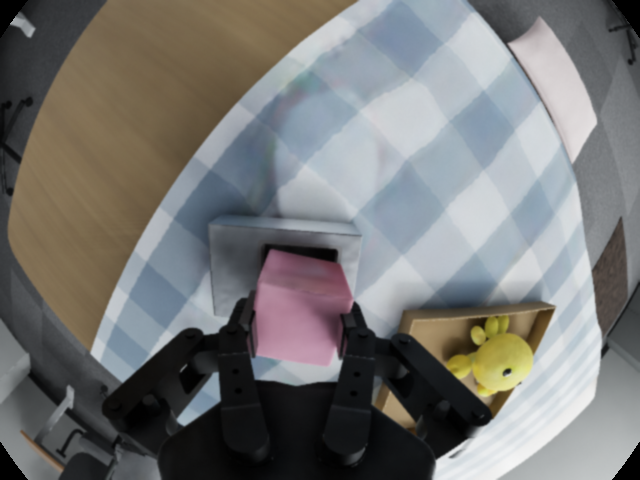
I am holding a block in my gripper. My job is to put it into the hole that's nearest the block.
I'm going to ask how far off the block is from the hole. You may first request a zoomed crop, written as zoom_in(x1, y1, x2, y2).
zoom_in(220, 220, 380, 380)
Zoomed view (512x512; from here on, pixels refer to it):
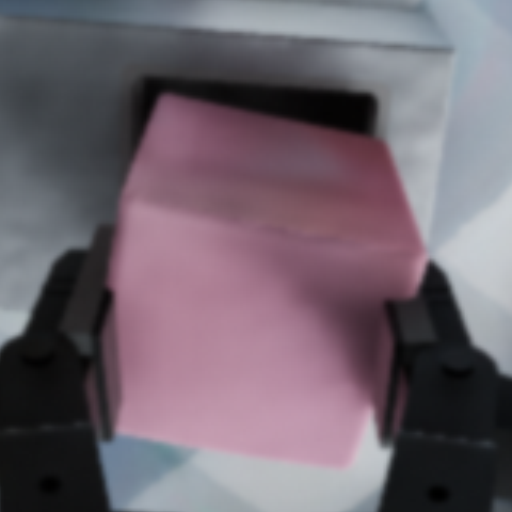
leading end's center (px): (251, 217)
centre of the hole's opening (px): (248, 196)
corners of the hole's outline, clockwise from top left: (132, 74), (379, 93), (353, 302), (131, 286)
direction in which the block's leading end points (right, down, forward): [-0.06, -0.28, 0.96]
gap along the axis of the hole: 1 mm
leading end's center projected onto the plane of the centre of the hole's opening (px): (251, 216)
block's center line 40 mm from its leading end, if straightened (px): (242, 322)
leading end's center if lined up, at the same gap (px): (248, 197)
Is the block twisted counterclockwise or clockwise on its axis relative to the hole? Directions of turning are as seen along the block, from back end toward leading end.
clockwise
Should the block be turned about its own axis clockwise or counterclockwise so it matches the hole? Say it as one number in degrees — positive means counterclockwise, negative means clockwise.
+9
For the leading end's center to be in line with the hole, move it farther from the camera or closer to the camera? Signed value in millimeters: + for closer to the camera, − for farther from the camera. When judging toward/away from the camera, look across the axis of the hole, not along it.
+5
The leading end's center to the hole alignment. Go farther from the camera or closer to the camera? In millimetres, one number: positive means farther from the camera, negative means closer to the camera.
-5
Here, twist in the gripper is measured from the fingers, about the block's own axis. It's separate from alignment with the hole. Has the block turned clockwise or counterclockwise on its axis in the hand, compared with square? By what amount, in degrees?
clockwise, 11°
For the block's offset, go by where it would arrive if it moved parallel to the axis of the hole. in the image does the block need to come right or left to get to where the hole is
left
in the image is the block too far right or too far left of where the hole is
too far right
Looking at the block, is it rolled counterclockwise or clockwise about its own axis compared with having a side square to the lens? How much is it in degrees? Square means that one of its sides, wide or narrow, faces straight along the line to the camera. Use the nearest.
clockwise, 10°
